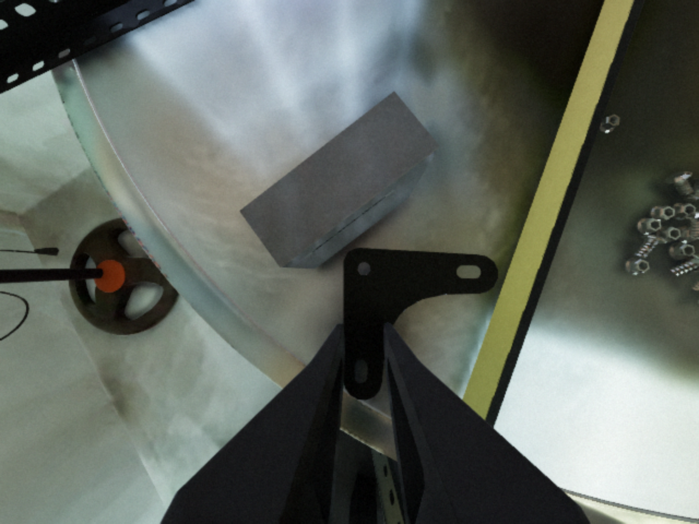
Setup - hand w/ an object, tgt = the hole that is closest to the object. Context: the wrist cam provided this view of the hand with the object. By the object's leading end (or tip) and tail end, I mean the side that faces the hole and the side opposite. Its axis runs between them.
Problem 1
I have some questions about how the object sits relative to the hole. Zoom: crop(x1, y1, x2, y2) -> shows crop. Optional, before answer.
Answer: crop(210, 160, 460, 410)
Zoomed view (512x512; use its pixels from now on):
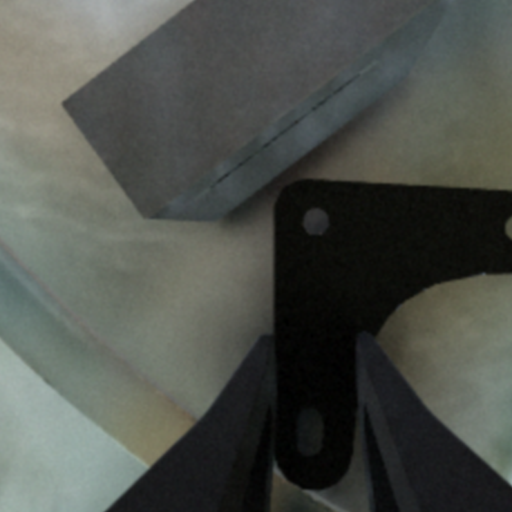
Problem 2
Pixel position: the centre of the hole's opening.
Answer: (284, 130)
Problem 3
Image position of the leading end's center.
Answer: (283, 187)
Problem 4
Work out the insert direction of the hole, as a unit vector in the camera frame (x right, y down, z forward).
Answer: [-0.60, -0.80, 0.07]
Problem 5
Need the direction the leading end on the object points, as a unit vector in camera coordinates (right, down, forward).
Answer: [-0.68, -0.73, 0.05]
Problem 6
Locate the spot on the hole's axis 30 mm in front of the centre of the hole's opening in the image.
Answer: (360, 229)
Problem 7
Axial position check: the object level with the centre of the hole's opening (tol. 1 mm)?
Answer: no
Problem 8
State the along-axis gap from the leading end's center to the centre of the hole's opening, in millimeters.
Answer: 10.9 mm
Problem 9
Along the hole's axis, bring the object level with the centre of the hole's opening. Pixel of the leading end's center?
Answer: (256, 152)
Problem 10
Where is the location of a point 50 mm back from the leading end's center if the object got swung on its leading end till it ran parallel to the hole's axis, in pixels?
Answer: (411, 356)
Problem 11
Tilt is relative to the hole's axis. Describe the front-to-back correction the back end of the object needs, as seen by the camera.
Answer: Leaning toward the camera
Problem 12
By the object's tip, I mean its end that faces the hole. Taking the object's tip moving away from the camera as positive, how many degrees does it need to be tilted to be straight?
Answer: 1.9°
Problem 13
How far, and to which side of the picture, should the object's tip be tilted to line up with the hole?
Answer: 6.2° to the right
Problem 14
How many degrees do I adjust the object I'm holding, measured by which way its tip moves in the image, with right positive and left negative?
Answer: 6.2°
